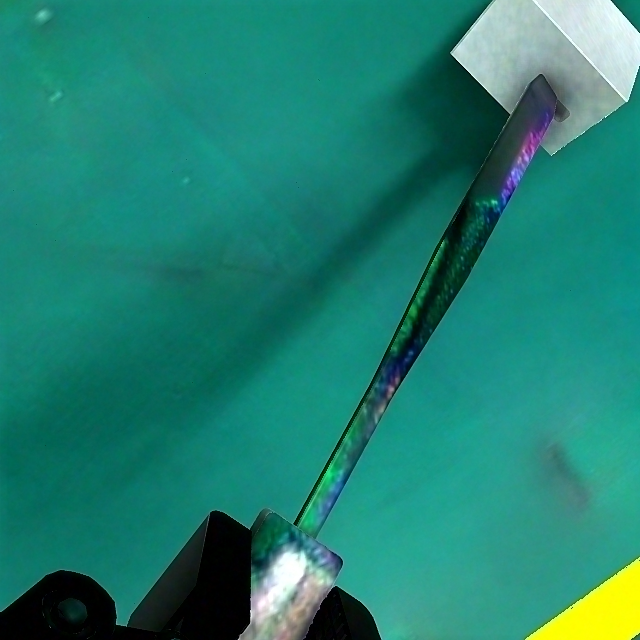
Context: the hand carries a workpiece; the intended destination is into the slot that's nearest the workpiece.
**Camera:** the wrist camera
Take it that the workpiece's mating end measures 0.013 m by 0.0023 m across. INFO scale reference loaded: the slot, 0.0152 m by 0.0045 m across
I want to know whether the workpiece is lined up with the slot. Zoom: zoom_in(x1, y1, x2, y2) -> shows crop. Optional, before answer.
zoom_in(430, 0, 630, 200)
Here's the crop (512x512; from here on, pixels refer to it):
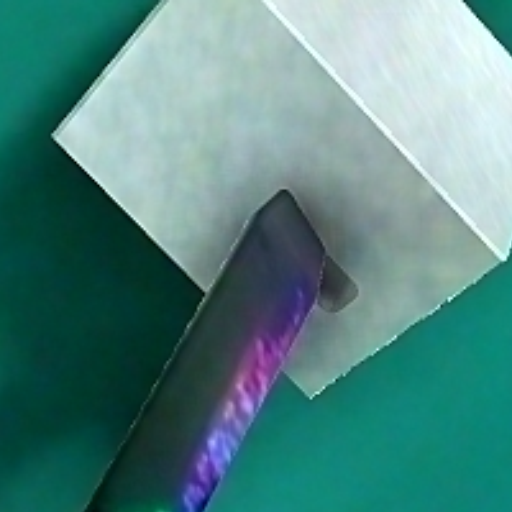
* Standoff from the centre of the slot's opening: 1.1 mm
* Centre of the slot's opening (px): (305, 262)
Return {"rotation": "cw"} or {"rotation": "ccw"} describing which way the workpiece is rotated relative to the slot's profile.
{"rotation": "cw"}
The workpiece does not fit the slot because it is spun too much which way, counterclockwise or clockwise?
clockwise
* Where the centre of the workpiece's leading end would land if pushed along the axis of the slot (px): (303, 220)
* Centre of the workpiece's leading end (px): (301, 224)
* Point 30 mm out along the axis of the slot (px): (240, 390)
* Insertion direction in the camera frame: [0.50, -0.72, 0.48]
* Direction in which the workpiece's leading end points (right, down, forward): [0.51, -0.75, 0.42]
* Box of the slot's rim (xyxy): [248, 203, 363, 317]
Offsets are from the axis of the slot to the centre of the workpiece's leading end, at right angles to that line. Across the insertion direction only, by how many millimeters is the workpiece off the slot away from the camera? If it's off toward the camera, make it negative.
-4.3 mm
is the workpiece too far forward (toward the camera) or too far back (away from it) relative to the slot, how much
too far forward, 4.3 mm
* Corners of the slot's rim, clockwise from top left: (248, 232), (279, 203), (363, 292), (330, 317)
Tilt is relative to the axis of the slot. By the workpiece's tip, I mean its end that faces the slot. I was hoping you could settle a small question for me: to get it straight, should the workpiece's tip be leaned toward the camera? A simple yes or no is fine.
No
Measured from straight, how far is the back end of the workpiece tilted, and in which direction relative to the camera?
4°, away from the camera
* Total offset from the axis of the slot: 5.0 mm
